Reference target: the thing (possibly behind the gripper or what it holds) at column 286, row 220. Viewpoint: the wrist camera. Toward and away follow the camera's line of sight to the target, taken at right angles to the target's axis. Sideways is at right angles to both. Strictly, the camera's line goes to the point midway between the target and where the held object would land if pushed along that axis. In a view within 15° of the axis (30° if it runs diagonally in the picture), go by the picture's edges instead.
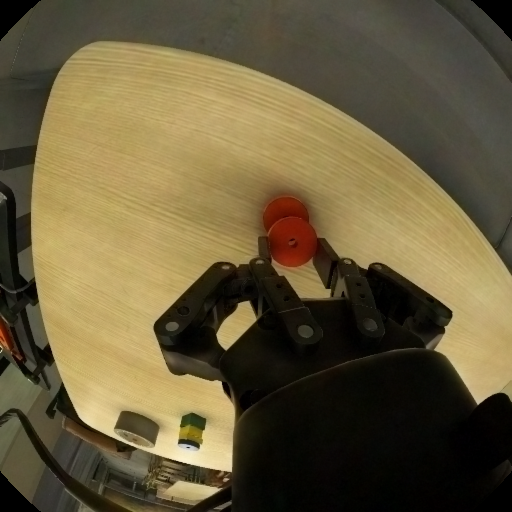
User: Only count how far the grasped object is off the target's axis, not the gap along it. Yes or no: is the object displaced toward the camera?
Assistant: No
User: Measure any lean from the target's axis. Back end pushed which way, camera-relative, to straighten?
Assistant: Away from the camera.
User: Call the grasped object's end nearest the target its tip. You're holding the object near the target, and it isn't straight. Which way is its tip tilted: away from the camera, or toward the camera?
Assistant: away
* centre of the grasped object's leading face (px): (291, 240)
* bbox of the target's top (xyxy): [263, 197, 309, 242]
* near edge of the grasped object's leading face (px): (281, 218)
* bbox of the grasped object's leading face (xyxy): [266, 216, 314, 263]
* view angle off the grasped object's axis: 15°
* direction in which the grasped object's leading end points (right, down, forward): [-0.02, -0.25, 0.97]
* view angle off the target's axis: 17°
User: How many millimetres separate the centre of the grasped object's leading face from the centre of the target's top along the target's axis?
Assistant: Hard to tell from this far: about 0 to 16 mm. A closer look would help.
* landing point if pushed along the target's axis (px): (289, 236)
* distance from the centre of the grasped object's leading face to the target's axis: 13.2 mm
